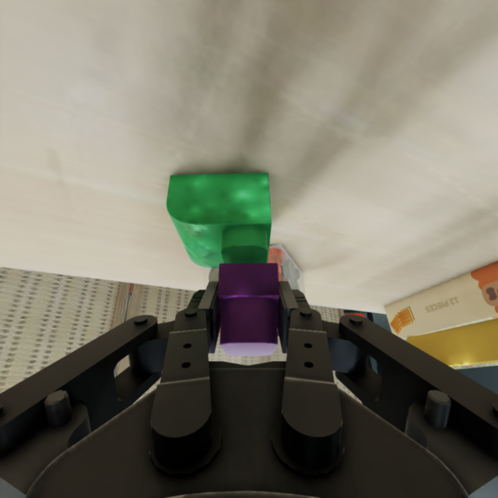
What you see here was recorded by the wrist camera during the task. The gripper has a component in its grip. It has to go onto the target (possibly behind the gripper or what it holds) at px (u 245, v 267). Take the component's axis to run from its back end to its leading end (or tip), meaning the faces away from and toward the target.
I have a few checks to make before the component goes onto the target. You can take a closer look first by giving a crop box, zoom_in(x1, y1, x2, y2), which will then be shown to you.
zoom_in(140, 190, 330, 380)
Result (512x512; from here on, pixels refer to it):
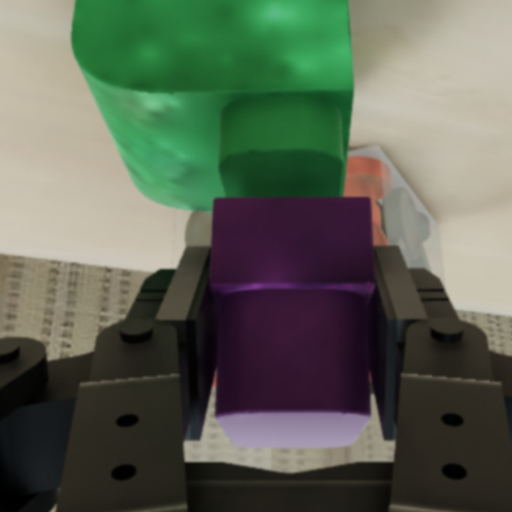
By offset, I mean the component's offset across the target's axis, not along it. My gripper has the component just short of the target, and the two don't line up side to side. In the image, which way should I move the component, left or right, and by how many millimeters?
Left, 1.9 mm
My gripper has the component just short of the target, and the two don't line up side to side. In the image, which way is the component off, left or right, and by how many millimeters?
Right, 1.9 mm
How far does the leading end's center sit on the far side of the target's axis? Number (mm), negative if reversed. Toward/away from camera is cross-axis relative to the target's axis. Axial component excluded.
-3.0
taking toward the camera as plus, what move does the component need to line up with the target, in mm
-3.0 mm
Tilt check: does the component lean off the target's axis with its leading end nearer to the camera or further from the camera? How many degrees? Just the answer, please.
1° nearer
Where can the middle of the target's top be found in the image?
[283, 208]
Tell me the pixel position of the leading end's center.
[292, 251]
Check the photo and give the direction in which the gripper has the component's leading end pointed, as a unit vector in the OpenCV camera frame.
[-0.01, -0.89, 0.45]
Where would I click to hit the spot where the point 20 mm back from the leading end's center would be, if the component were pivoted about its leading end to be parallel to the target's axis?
[293, 338]
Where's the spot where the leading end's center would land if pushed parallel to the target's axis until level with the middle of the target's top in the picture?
[291, 203]
